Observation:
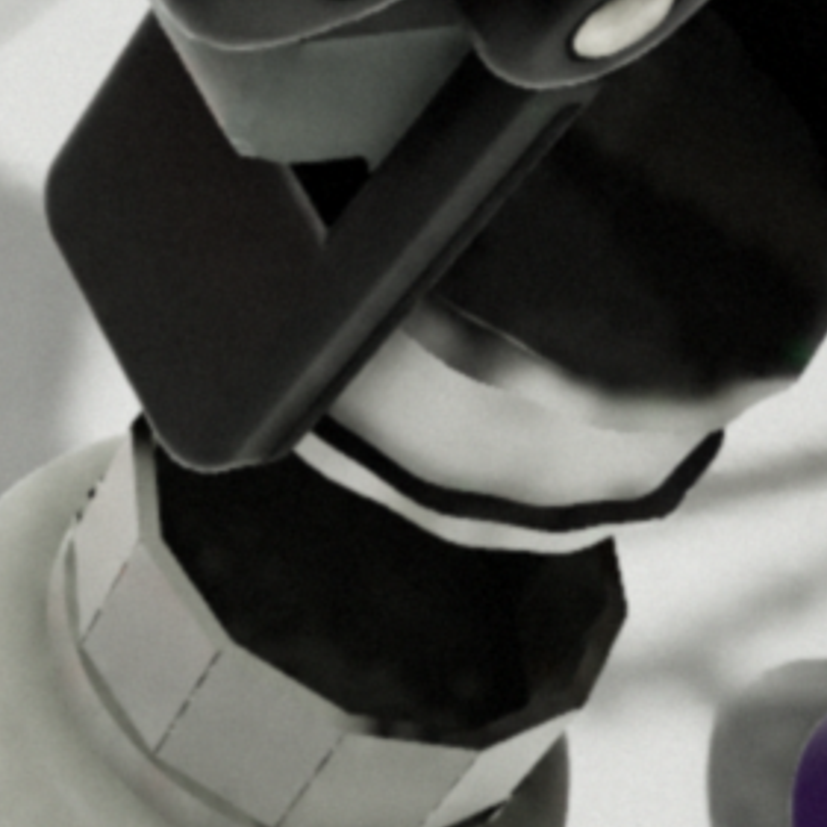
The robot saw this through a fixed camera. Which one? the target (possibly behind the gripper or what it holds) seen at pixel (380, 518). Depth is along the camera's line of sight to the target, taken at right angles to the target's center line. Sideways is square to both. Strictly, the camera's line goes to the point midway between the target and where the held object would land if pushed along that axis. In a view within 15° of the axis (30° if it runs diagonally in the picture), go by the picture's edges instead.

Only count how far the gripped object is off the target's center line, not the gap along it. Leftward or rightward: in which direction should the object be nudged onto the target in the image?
Rightward
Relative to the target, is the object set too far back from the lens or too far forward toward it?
Too far back from the lens, 9 mm.
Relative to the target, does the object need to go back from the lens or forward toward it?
Forward toward the lens, 9 mm.
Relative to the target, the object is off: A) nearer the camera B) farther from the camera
B
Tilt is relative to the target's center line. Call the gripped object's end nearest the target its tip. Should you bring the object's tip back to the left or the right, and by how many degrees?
The right, 5°
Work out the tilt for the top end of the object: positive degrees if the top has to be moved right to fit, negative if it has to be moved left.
-5°
